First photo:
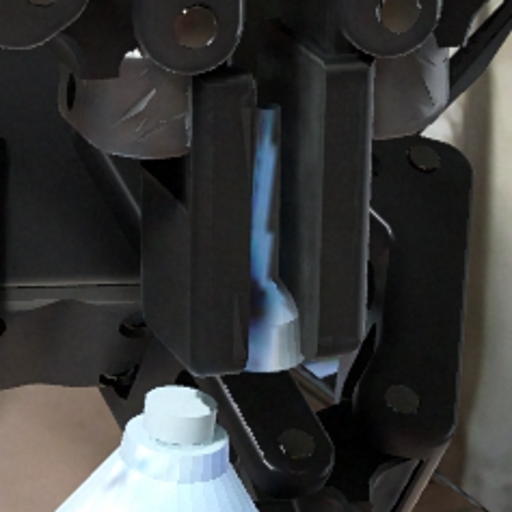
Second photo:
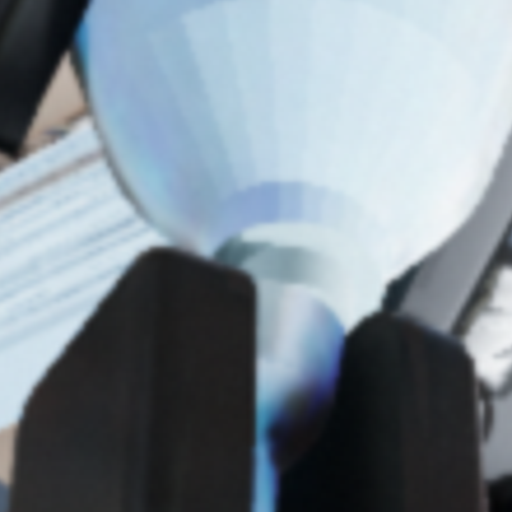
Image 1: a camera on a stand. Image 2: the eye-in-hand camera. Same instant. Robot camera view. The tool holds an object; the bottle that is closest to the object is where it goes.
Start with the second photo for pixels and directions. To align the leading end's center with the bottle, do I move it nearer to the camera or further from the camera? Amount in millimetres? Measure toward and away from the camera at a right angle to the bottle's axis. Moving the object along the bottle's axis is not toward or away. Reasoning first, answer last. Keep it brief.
The second photo: leading end at (246, 344), bottle at (290, 329)
The first photo: leading end at (254, 351), bottle at (181, 401)
Let g be the gap along the axis, d the offset away from the second photo's camera, and s the offset to the right in the second photo
s ≈ -2.9 mm
In the second photo it looks 1.2 mm out along the axis: 0.72 g + 0.7 d + 0.01 s = 1.2
In the first photo it looks 8.0 mm across the axis (right is positive): -0.75 d - 0.66 s = 8.0
Solving: g = 9.6 mm, d = -8.1 mm
Final answer: 8.1 mm further

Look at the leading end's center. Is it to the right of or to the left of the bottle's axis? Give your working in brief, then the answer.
Leading end at (246, 344), bottle at (290, 329)
Gap along the axis ≈ 9.6 mm
Pushed straight on, it lands at (255, 242)
Its miss has a component of 41.2 px to the left
Scale that way ≈ 14.45 px/mm
Offset = 41.2 / 14.45 = 2.9 mm
Final answer: Left
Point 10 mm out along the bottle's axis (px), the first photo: (191, 329)
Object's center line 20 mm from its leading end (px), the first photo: (265, 197)
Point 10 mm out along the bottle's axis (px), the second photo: (283, 436)
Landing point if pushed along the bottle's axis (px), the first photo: (244, 420)
